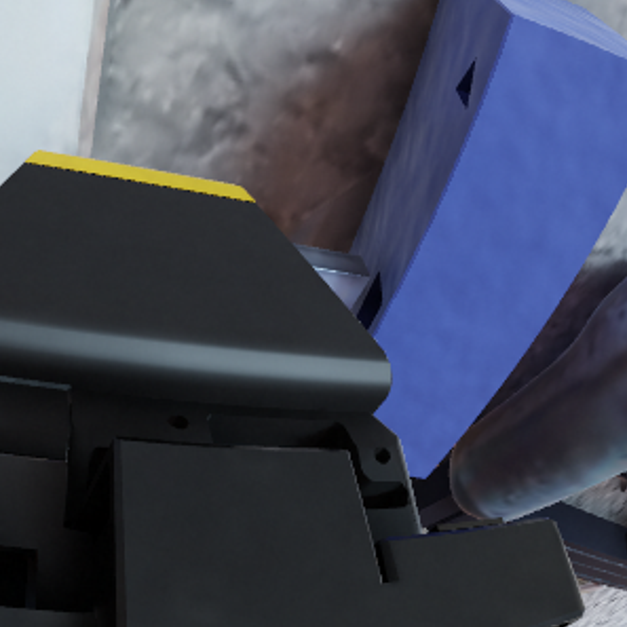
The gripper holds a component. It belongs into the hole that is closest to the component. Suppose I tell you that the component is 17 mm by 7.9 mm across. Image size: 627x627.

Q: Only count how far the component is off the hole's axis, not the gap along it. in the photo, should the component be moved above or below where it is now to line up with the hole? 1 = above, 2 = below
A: 2
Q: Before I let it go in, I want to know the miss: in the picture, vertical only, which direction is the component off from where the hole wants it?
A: Up
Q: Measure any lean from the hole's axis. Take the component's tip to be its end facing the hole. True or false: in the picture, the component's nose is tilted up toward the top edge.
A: True
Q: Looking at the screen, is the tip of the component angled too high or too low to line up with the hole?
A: Too high
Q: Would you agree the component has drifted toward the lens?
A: No
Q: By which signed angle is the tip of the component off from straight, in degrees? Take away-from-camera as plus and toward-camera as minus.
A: +17°
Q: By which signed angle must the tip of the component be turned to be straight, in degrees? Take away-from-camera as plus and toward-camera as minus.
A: -17°
